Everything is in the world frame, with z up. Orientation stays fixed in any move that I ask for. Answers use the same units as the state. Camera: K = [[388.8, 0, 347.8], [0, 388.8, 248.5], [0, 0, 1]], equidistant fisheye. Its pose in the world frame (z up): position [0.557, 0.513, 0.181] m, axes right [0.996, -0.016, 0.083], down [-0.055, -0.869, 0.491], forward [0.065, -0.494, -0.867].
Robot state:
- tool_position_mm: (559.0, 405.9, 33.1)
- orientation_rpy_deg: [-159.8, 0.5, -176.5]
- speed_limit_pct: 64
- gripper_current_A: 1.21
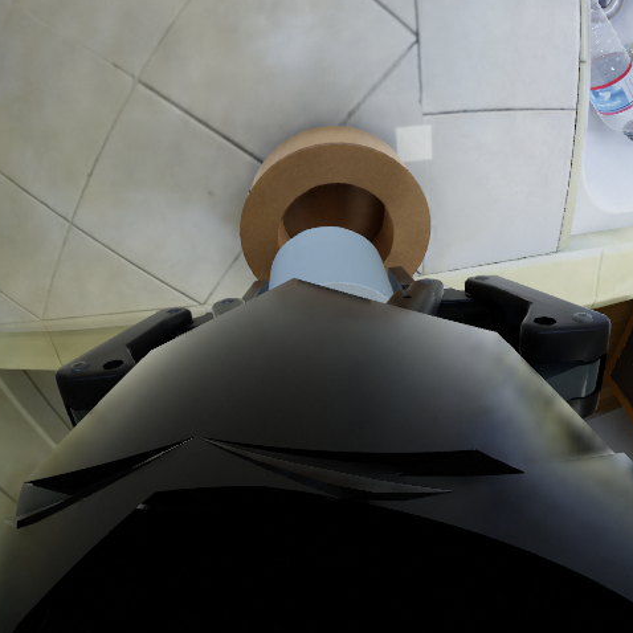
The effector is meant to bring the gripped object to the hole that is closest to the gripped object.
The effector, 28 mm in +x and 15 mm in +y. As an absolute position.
(587.0, 420.9, 33.1)
